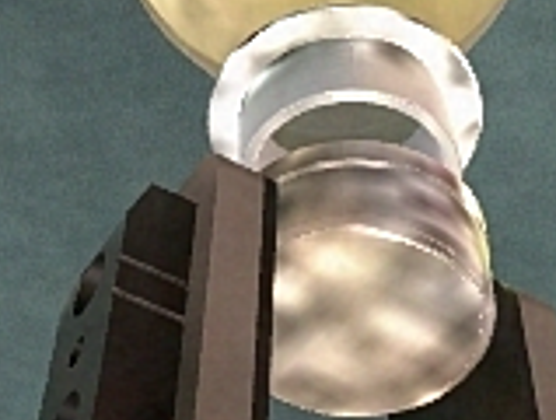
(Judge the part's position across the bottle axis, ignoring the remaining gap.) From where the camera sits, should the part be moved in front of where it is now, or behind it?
in front
